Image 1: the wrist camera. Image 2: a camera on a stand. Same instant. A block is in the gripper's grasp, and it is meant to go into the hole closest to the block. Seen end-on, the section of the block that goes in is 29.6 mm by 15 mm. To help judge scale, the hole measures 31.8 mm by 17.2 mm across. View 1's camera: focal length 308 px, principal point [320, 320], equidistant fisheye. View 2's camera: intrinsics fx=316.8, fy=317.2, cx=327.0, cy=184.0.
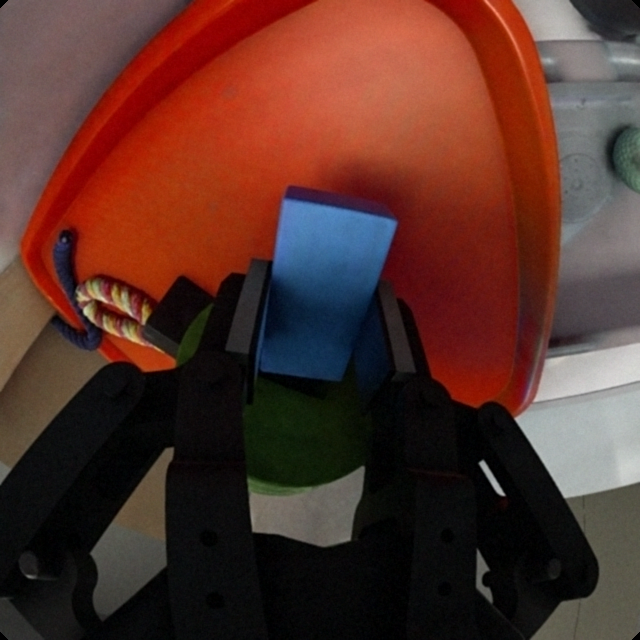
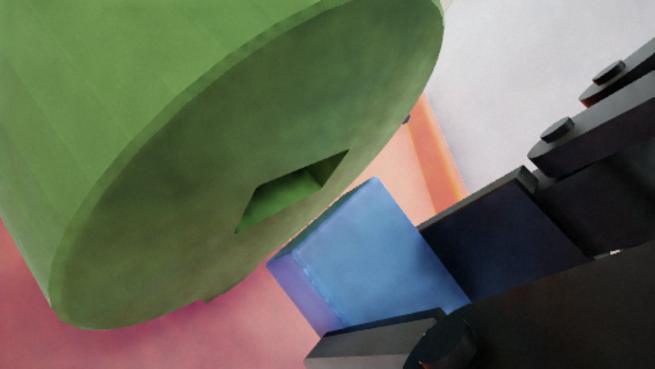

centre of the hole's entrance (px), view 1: [292, 369]
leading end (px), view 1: [301, 363]
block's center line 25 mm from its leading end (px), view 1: [313, 308]
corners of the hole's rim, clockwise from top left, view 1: [263, 338], [334, 365], [324, 401], [247, 372]
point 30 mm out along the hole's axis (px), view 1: [311, 325]
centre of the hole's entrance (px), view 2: [296, 188]
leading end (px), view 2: [321, 216]
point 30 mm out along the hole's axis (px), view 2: [385, 289]
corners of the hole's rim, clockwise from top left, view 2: [257, 185], [351, 148], [320, 189], [231, 236]
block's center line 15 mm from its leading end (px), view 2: [362, 270]
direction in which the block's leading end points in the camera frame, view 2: [-0.60, -0.80, -0.02]
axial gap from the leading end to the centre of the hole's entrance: 9.5 mm
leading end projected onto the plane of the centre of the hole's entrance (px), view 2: [294, 185]
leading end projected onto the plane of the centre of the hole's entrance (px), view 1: [295, 374]

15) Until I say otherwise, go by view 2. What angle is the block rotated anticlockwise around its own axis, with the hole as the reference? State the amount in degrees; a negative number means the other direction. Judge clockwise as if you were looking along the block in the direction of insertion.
11

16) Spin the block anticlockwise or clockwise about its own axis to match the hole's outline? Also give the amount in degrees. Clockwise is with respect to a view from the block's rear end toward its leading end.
11 deg clockwise

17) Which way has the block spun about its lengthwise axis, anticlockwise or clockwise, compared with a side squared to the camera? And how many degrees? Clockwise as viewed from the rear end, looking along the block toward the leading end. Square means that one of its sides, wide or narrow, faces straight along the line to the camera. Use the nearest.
34 deg clockwise

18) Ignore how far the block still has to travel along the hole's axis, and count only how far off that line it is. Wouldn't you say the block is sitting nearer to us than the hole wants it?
Yes

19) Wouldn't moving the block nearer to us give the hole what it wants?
No

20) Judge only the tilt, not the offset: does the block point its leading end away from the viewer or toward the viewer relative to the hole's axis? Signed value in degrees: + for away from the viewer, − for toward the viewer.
-15

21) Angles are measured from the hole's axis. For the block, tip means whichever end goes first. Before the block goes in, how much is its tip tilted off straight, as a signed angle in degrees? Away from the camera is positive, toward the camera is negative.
-15°

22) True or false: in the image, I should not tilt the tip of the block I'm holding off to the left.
False

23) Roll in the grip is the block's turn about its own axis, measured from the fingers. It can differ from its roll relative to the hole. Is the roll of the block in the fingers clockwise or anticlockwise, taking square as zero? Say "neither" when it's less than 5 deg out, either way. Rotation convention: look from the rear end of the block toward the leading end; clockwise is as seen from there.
neither

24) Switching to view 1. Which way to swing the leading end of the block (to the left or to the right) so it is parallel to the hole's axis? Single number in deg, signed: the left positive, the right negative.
8

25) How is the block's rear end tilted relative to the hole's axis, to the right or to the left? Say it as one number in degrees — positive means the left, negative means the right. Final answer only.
8
